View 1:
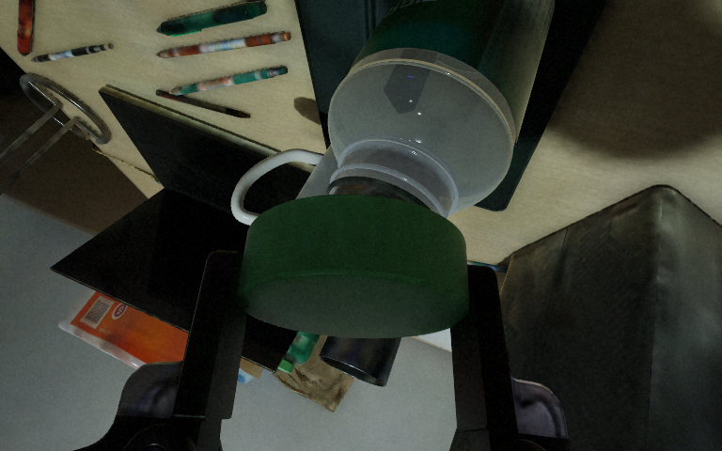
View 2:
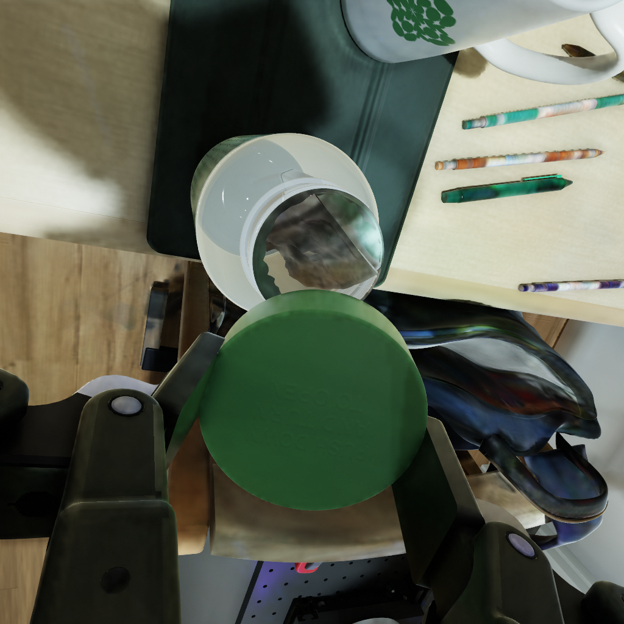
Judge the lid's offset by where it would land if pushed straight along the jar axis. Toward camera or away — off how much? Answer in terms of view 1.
32.1 mm toward the camera.
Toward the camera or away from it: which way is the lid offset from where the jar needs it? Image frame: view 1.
Toward
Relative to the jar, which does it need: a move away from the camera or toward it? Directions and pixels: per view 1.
away
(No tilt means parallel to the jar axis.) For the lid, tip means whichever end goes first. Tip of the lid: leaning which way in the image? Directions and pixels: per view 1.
Left
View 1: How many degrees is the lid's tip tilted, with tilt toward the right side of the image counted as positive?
-19°
